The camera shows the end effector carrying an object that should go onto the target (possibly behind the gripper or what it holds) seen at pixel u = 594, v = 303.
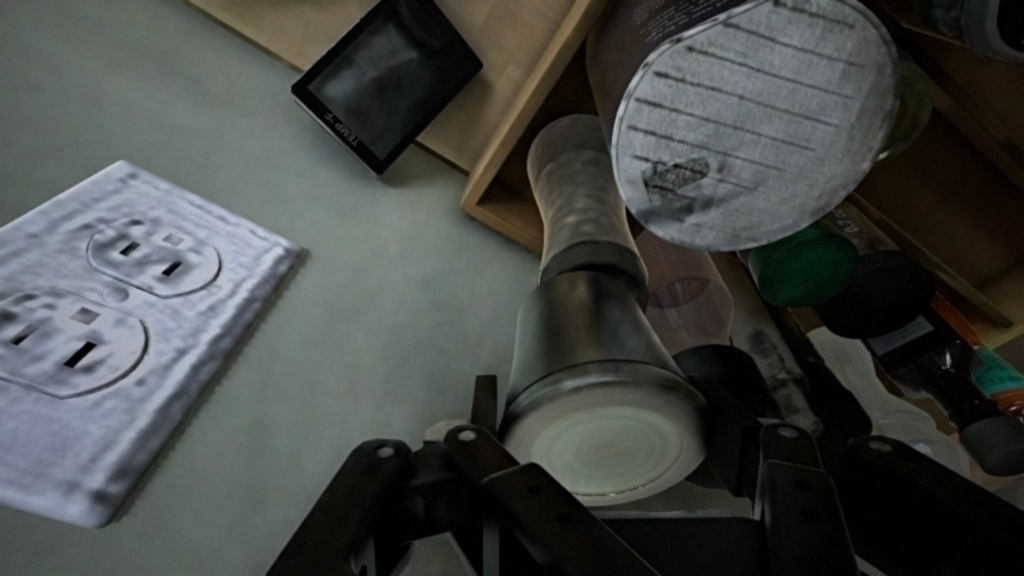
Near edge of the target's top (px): (591, 260)
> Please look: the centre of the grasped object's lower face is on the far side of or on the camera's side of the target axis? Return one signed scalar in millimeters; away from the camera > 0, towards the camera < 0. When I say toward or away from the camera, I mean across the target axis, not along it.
0.2
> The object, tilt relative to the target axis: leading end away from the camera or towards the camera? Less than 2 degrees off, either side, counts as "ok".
ok
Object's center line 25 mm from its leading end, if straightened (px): (580, 366)
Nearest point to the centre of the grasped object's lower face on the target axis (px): (596, 317)
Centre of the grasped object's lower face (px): (577, 319)
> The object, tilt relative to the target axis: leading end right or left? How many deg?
5.1 degrees left
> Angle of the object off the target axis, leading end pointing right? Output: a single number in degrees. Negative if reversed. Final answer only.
-5.1
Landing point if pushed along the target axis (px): (576, 305)
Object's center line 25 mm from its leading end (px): (586, 365)
